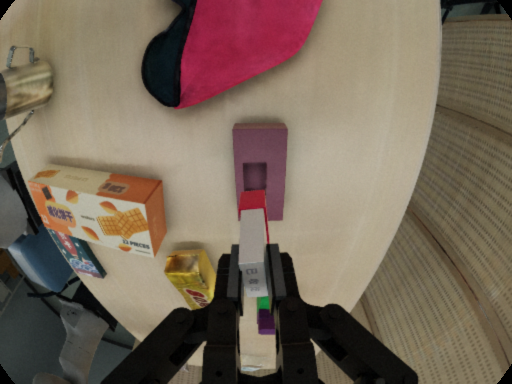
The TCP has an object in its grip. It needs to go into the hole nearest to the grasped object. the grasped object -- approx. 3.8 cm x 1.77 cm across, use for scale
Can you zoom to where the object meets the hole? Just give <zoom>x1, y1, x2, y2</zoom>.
<zoom>170, 110, 380, 320</zoom>
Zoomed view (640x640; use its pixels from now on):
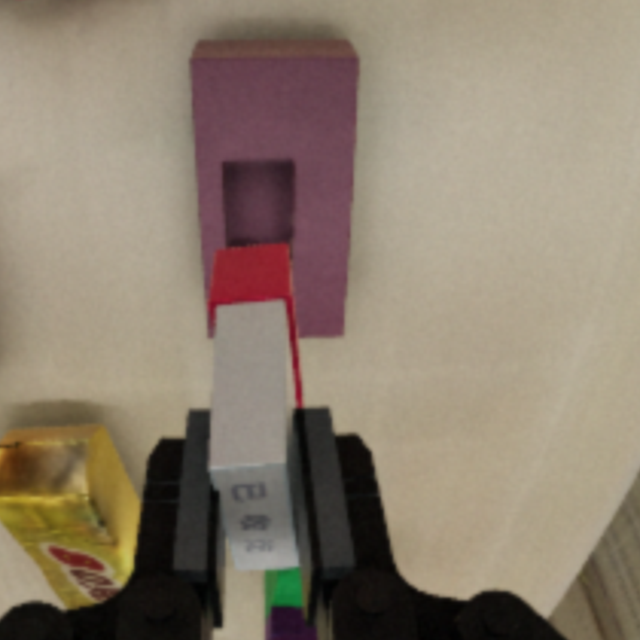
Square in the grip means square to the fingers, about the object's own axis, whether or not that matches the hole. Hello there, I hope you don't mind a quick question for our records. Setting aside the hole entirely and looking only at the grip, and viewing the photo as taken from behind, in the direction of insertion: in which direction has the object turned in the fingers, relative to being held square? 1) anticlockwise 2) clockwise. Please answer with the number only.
1
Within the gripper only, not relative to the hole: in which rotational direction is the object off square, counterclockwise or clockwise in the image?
Counterclockwise
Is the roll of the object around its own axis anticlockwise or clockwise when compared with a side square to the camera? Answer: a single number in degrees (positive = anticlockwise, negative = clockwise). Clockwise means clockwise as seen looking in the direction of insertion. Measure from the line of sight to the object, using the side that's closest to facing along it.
7
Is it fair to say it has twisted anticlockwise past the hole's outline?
Yes
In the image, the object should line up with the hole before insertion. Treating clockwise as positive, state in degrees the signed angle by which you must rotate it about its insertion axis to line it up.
+6°
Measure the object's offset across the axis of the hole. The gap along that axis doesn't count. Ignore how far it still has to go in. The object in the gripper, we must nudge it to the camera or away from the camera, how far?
Away from the camera, 7.1 mm.
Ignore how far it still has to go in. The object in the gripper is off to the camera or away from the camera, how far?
To the camera, 7.1 mm.
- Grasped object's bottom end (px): (260, 310)
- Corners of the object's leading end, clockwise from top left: (214, 249), (288, 241), (300, 363), (235, 369)
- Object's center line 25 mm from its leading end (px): (259, 376)
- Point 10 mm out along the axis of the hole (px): (259, 234)
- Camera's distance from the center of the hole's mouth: 21.9 cm
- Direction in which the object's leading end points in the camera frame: [0.00, -0.51, 0.86]
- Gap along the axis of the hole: 61.4 mm
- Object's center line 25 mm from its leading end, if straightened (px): (260, 376)
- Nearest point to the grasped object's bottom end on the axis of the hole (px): (260, 332)
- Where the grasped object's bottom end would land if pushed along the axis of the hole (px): (258, 200)
